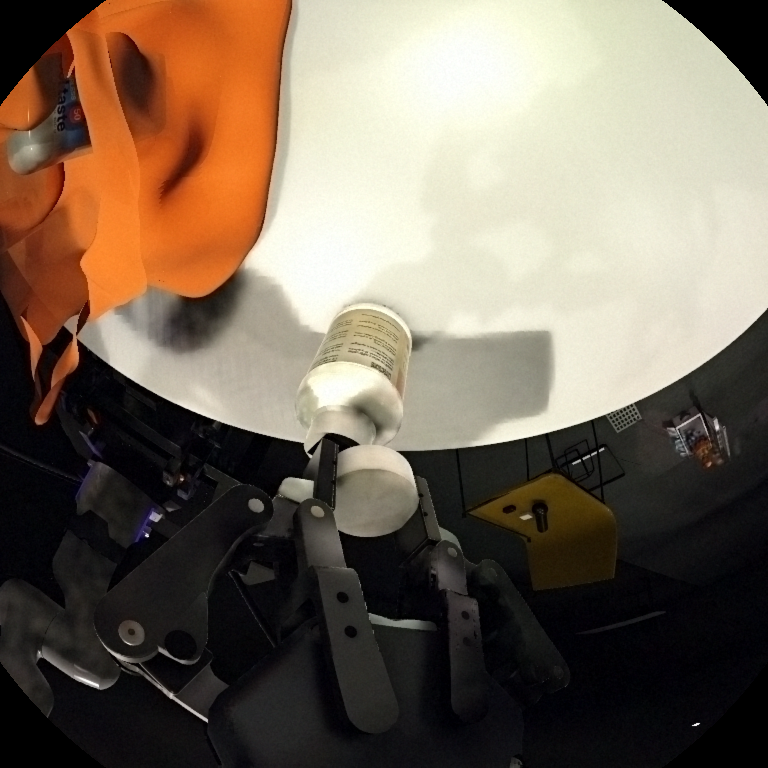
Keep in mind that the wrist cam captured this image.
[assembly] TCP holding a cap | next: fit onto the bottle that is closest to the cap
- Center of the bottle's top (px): [335, 453]
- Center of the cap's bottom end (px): [367, 481]
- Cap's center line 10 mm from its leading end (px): [369, 497]
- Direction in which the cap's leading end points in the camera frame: [-0.09, -0.40, 0.91]
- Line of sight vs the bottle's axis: 57.1 deg
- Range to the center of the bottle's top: 15.2 cm
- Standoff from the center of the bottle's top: 12.6 mm
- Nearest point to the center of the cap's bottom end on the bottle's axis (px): [329, 476]
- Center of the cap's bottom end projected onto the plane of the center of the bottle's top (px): [372, 458]

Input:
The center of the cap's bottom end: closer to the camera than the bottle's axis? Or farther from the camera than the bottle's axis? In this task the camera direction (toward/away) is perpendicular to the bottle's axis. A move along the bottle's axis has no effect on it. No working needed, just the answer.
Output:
Closer

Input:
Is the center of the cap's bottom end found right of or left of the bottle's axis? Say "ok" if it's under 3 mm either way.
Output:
Right

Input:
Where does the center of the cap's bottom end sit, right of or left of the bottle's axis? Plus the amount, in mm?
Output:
16.8 mm right

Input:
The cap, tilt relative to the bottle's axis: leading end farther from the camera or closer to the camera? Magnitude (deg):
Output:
21.1 deg farther

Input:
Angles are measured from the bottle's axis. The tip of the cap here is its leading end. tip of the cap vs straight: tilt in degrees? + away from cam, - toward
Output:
+21.1°

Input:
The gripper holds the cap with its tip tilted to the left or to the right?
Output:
The tip is tilted to the left.

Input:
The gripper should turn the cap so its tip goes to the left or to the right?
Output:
So the tip goes to the right.
